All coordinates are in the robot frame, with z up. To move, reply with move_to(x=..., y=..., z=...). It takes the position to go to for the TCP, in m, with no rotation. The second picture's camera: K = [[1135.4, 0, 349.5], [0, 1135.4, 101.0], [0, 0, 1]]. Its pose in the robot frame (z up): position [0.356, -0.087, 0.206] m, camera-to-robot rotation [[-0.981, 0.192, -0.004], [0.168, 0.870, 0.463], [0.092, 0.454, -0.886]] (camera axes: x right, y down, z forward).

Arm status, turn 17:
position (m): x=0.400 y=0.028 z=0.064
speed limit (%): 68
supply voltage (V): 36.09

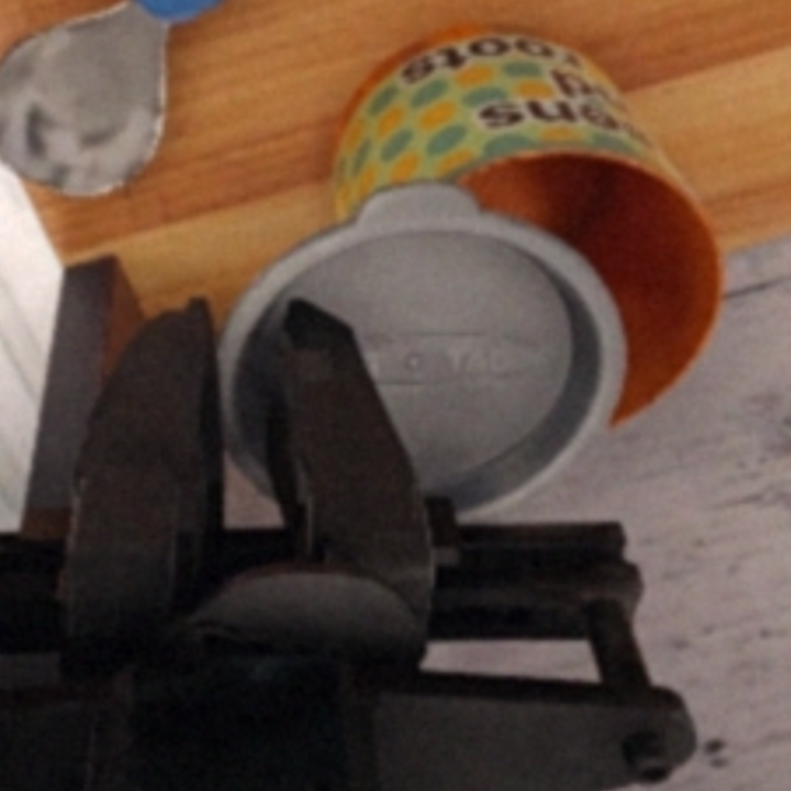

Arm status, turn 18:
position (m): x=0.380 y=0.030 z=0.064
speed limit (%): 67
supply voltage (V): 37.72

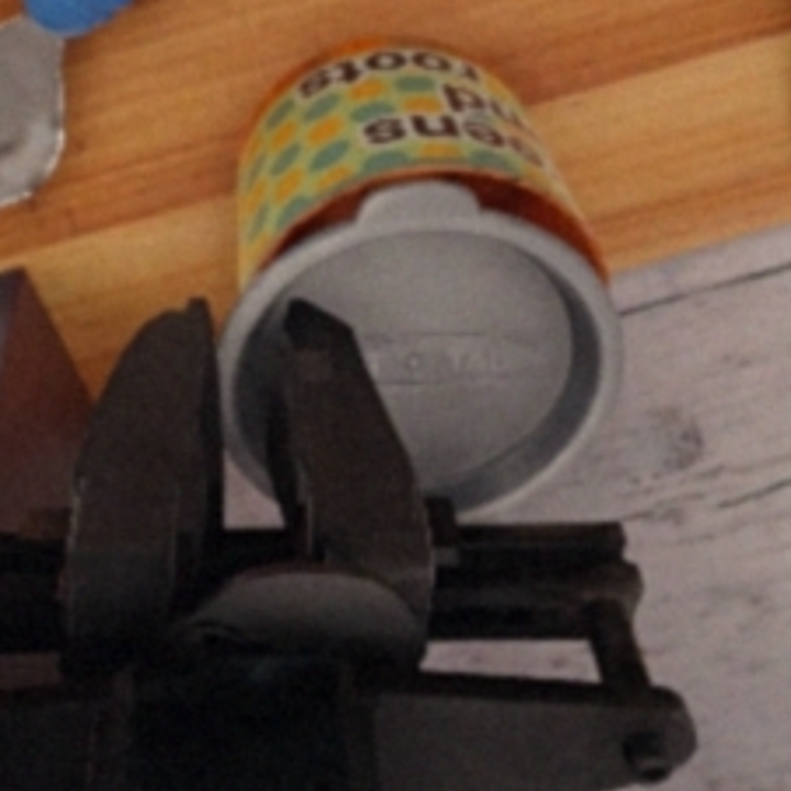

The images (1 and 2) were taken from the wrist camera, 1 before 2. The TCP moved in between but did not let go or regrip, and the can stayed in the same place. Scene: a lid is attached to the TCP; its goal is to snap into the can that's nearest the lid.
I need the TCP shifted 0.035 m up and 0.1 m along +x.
move_to(x=0.480, y=0.030, z=0.099)
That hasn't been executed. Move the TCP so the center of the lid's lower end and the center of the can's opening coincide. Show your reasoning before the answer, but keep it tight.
Now at x=0.380 y=0.030 z=0.064
Move by x=-0.004 y=0.001 z=-0.009
x: 0.380 - 0.004 = 0.376
y: 0.030 + 0.001 = 0.031
z: 0.064 - 0.009 = 0.055
Final answer: move_to(x=0.376, y=0.031, z=0.055)
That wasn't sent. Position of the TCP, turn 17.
x=0.400 y=0.028 z=0.064
